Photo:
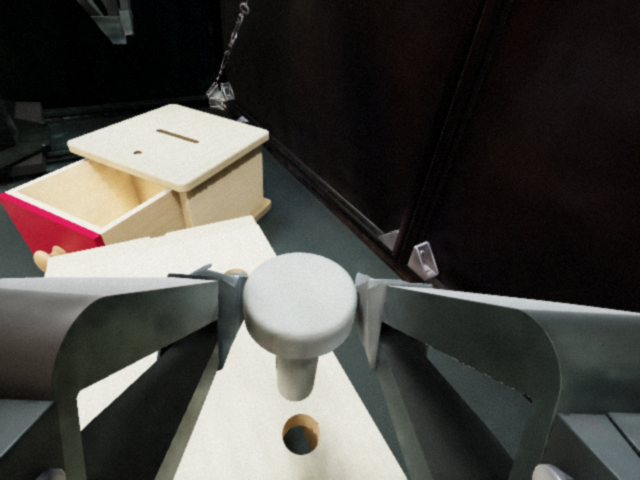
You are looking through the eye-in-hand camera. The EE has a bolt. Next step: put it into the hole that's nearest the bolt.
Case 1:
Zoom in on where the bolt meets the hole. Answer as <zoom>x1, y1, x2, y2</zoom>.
<zoom>160, 220, 420, 480</zoom>
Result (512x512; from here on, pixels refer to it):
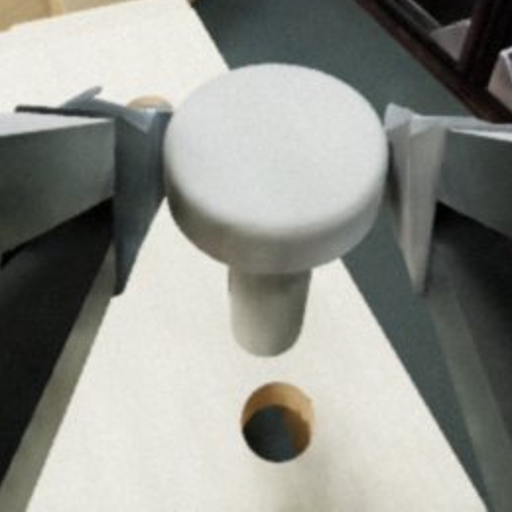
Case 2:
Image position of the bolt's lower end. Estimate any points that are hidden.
(266, 322)
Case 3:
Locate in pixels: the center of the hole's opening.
(278, 420)
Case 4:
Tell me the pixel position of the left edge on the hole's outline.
(241, 416)
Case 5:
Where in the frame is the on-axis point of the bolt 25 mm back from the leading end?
(271, 250)
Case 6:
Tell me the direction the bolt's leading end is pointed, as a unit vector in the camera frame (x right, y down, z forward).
[-0.08, 0.77, 0.63]
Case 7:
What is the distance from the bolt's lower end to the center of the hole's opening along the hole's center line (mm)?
21 mm
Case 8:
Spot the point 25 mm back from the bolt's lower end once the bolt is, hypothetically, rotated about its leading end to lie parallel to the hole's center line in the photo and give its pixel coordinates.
(273, 252)
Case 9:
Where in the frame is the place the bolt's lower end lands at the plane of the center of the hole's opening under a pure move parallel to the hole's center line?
(262, 369)
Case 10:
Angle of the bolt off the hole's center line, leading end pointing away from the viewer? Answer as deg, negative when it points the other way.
-1
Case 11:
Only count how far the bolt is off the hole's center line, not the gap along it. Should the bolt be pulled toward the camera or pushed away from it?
pulled
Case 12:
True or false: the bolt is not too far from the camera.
False
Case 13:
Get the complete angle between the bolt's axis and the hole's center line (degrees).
1°
